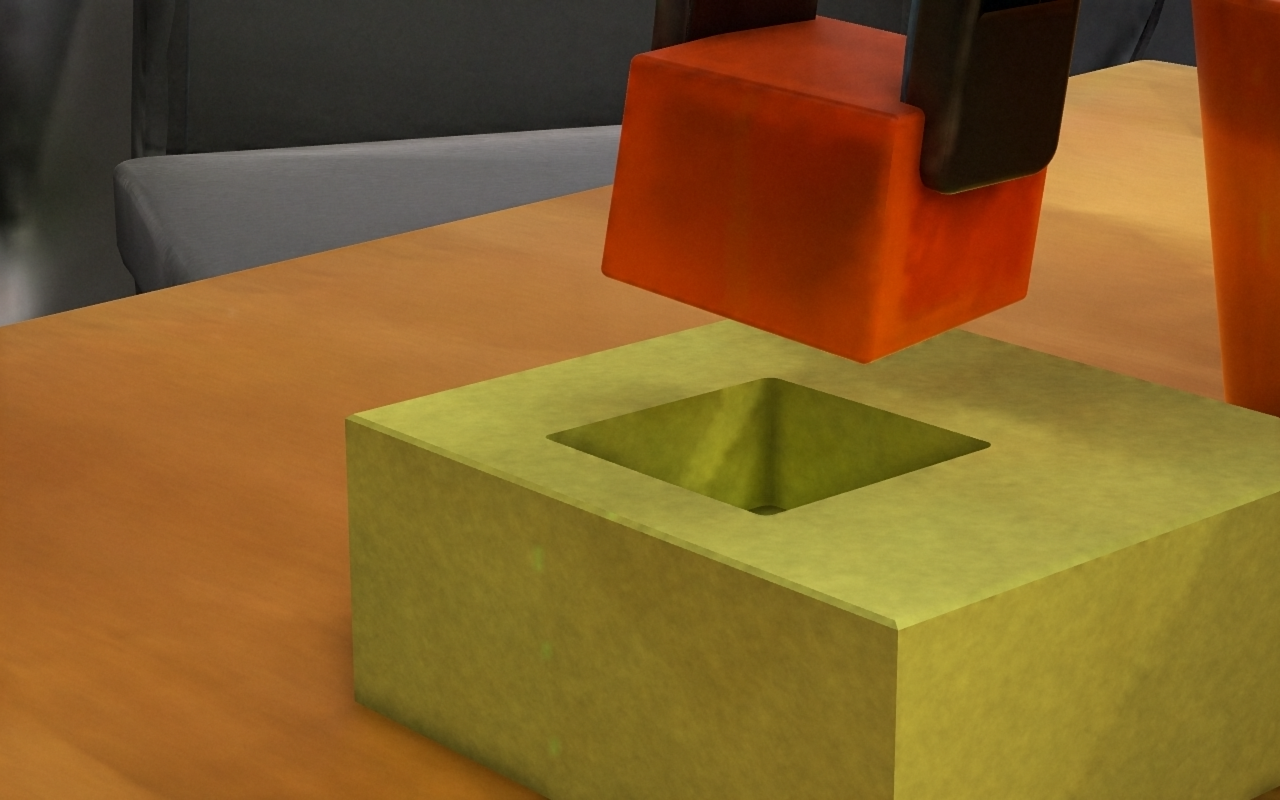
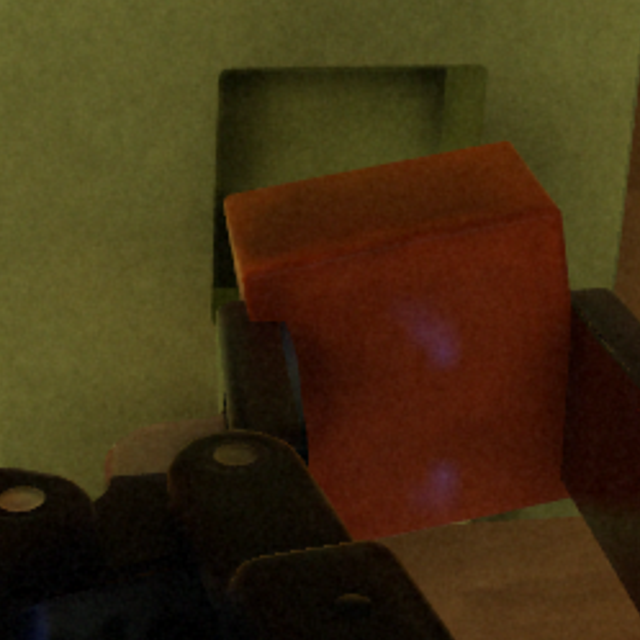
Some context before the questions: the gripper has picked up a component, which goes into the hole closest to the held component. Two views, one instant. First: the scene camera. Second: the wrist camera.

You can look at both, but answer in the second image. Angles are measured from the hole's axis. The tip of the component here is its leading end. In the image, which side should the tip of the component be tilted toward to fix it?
Left
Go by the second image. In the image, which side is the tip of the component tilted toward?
Right
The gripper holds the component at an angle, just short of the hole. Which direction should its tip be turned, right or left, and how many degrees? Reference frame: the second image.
Left, 7 degrees
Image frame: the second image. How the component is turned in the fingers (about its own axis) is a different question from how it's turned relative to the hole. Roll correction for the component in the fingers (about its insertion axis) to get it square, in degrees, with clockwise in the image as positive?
9°
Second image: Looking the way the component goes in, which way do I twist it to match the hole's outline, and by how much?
Clockwise, 12°
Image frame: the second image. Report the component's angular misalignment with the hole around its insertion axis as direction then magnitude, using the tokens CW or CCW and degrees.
CCW 12
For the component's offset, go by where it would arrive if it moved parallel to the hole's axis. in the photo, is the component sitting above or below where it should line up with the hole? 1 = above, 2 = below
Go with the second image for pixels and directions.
2
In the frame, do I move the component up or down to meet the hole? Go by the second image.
up
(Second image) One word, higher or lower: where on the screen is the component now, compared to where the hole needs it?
lower
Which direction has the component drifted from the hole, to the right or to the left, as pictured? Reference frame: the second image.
It has drifted to the right.
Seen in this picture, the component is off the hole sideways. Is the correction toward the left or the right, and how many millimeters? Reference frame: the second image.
Toward the left, 0.9 mm
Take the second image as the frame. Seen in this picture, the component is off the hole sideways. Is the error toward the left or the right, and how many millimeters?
Toward the right, 0.9 mm
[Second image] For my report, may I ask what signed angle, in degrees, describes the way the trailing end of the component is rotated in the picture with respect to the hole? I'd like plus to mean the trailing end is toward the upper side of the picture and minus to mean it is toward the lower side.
-2°
